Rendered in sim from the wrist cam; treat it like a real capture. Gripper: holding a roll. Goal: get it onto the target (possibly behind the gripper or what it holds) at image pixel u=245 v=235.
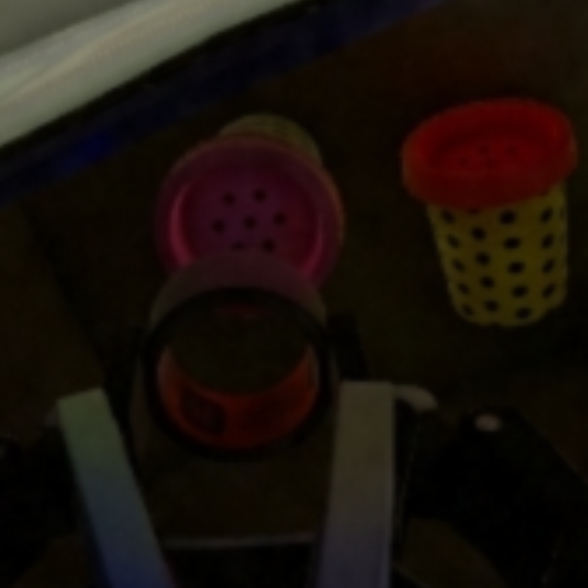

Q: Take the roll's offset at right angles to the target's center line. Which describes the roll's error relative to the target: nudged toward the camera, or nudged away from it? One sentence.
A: It's nudged away from the camera.

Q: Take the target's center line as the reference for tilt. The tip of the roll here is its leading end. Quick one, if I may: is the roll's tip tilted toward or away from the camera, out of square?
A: Away

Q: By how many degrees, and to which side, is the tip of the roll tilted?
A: 5° to the left

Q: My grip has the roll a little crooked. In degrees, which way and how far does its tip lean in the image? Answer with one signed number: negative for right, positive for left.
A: 5°
